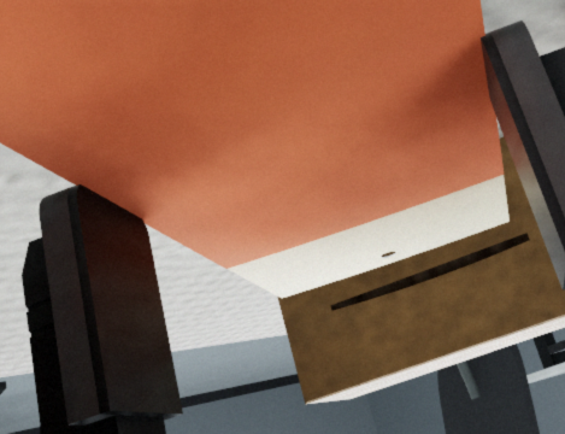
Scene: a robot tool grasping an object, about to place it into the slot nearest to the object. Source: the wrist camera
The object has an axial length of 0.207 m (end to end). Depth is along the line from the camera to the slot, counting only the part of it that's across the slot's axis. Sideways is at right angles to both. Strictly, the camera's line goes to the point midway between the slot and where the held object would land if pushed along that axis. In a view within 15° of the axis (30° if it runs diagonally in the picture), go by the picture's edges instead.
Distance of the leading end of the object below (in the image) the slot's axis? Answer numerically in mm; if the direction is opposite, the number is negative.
0.3
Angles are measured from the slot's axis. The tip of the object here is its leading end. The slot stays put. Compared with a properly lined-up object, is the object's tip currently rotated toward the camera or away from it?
The tip is rotated 3.3° away from the camera.
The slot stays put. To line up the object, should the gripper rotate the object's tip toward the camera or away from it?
Rotate the tip 3.3° toward the camera.
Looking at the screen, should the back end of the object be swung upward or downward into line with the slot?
downward
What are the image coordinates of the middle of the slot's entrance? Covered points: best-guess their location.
[426, 275]
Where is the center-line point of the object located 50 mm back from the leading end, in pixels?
[349, 205]
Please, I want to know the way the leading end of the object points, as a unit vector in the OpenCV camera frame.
[0.21, 0.29, 0.93]
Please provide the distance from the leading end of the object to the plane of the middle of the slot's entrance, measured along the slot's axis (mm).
36.0 mm
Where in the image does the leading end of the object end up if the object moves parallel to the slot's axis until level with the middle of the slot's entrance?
[426, 276]
